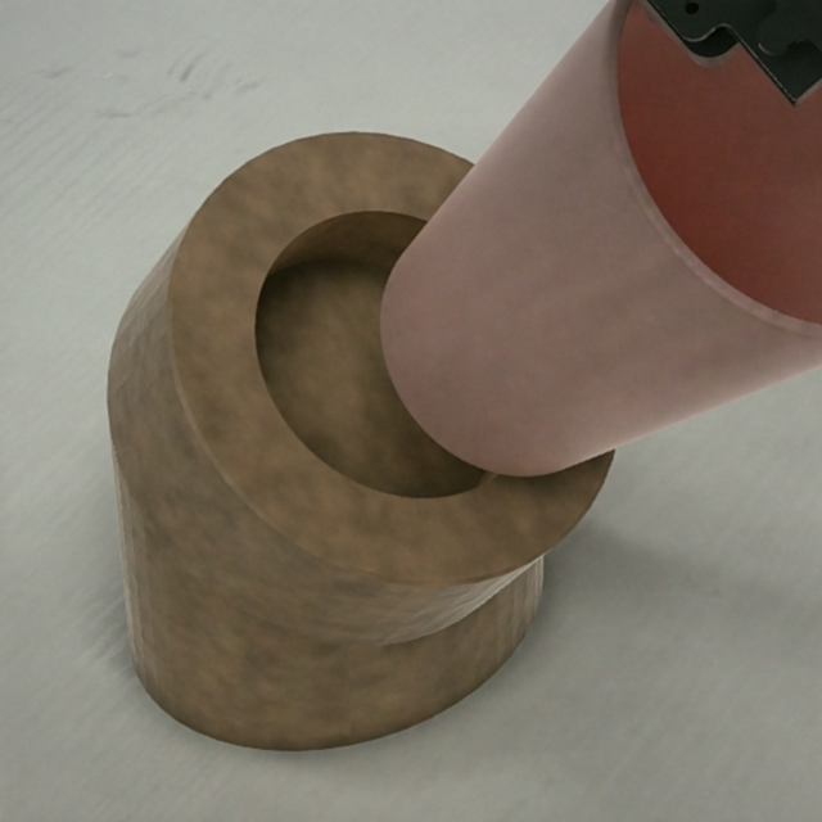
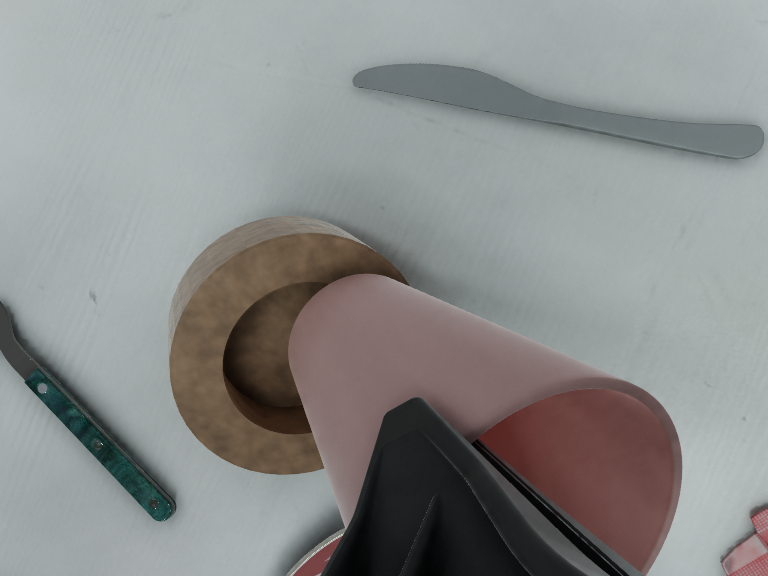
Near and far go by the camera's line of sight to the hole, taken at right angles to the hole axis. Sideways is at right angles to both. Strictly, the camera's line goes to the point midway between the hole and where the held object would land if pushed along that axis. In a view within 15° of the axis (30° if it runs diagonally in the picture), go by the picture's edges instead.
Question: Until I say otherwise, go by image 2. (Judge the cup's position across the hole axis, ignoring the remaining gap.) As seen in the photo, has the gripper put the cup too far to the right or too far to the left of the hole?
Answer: It has put it too far to the right.
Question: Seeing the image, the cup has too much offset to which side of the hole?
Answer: The right
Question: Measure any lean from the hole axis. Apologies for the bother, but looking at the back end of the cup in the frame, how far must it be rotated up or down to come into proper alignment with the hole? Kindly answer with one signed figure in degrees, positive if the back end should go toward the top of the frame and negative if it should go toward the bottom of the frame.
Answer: +2°
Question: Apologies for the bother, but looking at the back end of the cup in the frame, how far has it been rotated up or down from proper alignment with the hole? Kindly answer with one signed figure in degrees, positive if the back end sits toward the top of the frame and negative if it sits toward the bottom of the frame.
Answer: -2°
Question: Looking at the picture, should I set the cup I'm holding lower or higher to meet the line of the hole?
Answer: lower
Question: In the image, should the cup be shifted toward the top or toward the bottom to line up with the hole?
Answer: Toward the bottom
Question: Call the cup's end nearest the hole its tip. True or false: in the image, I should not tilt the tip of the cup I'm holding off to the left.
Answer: True
